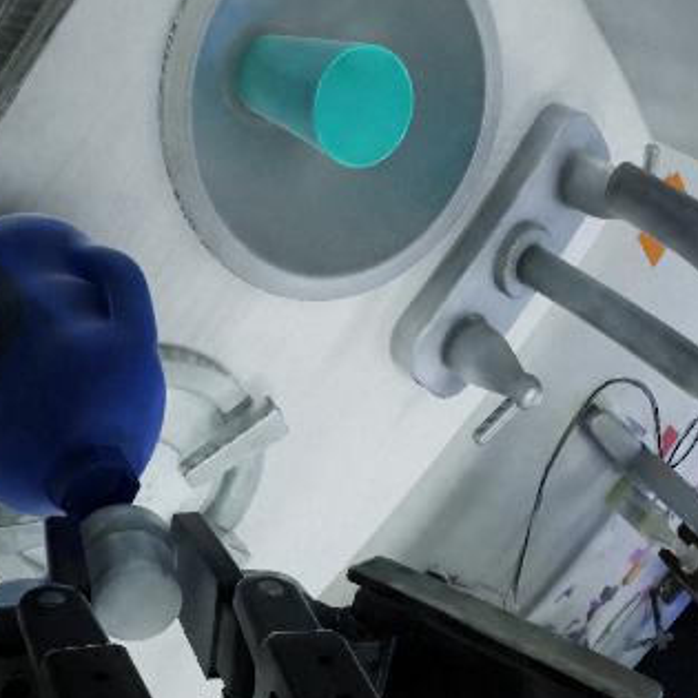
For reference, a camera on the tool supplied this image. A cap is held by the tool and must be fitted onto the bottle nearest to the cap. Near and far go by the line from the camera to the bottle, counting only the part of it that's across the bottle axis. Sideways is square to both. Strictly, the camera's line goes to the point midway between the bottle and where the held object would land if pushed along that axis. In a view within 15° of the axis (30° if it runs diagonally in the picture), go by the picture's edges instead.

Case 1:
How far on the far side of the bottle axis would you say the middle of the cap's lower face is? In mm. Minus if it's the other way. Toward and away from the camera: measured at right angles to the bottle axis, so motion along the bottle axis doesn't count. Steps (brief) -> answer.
Leading end at (120, 550), bottle at (101, 495)
Gap along the axis ≈ 7.1 mm
Pushed straight on, it lands at (109, 530)
Its miss has a component of 35.2 px away from the camera
Scale that way ≈ 3.02 px/mm
Offset = 35.2 / 3.02 = 11.7 mm
Answer: 11.7

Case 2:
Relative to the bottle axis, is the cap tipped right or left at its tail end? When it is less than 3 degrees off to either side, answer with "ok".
Left

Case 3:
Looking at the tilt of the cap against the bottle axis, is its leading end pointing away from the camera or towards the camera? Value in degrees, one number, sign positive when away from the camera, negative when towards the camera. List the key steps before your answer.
If it were straight, the cap would be seen about 48° from end-on
It's seen about 31° from end-on
Its tail end leans 48 - 31 = 17° towards the camera, so its leading end points away from the camera
Answer: 17

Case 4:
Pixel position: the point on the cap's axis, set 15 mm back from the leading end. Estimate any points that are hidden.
(131, 584)

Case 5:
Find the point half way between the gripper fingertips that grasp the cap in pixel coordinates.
(122, 553)

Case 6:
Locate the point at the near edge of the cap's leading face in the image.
(98, 507)

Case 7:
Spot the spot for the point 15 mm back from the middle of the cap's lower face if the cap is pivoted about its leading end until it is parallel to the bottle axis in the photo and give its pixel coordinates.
(145, 595)
